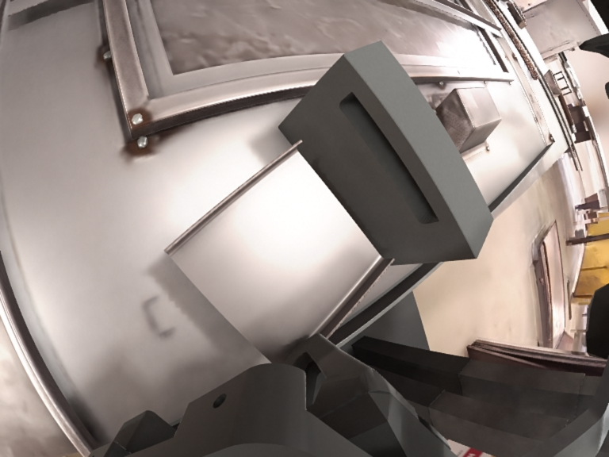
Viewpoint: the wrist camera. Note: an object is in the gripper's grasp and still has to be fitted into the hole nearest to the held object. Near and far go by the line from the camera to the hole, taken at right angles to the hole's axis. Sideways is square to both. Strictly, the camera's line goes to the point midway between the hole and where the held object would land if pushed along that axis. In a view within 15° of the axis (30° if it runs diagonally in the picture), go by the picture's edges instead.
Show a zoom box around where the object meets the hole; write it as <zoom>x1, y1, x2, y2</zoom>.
<zoom>160, 0, 520, 360</zoom>
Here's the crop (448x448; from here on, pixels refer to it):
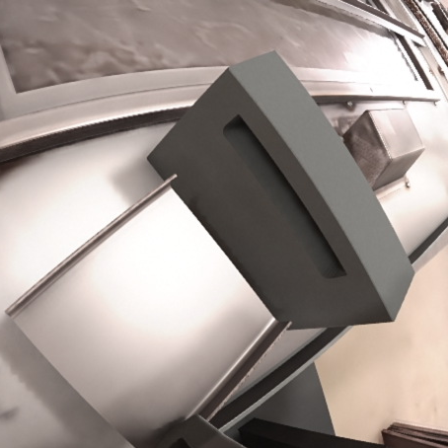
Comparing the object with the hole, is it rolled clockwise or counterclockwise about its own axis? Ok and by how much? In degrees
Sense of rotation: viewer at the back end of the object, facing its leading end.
Counterclockwise, 2°
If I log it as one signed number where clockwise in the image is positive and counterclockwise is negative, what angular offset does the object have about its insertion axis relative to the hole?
-2°
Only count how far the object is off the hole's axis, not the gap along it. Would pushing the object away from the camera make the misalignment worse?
Yes
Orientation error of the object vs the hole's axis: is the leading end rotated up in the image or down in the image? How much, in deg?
0°
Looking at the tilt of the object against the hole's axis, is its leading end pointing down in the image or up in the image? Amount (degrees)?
0°
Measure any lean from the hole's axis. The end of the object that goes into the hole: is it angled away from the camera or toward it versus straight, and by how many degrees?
Toward the camera, 4°
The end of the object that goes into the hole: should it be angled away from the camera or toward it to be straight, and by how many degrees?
Away from the camera, 4°
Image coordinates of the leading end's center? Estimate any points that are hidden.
(231, 253)
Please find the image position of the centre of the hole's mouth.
(286, 201)
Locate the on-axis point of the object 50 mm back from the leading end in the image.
(143, 338)
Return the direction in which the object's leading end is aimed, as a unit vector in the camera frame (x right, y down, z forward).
[0.68, -0.64, 0.36]
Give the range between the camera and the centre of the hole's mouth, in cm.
15.6 cm
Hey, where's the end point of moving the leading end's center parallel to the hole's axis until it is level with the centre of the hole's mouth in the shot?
(267, 217)
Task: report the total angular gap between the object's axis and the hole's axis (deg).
4°
